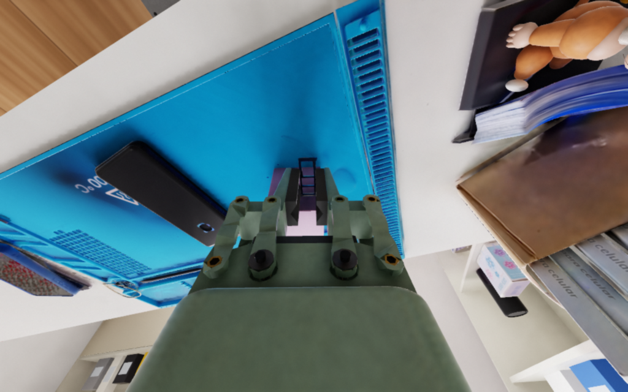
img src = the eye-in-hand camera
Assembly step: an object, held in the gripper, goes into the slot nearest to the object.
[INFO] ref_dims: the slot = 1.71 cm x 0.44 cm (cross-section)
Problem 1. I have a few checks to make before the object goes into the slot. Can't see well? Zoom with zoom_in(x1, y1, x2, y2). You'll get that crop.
zoom_in(260, 130, 360, 230)
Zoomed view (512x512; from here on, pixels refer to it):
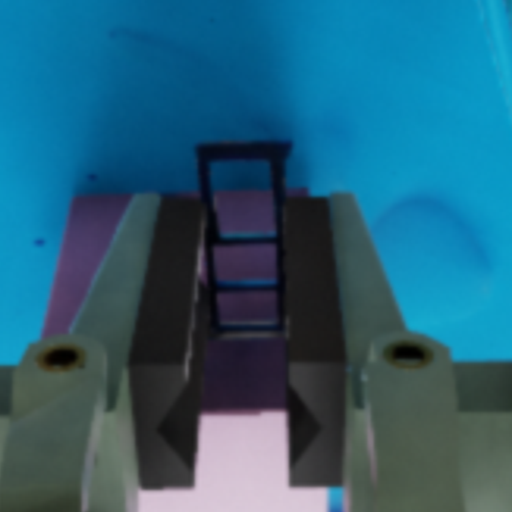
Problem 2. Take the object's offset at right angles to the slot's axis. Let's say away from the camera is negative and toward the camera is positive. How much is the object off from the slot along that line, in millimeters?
+2 mm
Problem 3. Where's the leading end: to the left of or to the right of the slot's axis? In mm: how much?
0 mm
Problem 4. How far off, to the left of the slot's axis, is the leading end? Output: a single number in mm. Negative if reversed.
0
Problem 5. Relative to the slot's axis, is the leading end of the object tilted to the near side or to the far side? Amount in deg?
5° to the near side
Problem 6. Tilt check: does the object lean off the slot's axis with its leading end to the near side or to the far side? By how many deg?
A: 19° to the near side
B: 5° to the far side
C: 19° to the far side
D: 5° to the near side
D
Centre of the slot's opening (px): [250, 329]
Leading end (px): [249, 331]
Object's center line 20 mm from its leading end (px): [243, 236]
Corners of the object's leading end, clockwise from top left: [211, 329], [287, 327], [287, 332], [211, 334]
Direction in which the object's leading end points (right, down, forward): [0.04, 0.80, 0.59]
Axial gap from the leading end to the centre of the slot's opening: 2 mm
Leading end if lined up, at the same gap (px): [250, 322]
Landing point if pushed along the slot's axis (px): [249, 338]
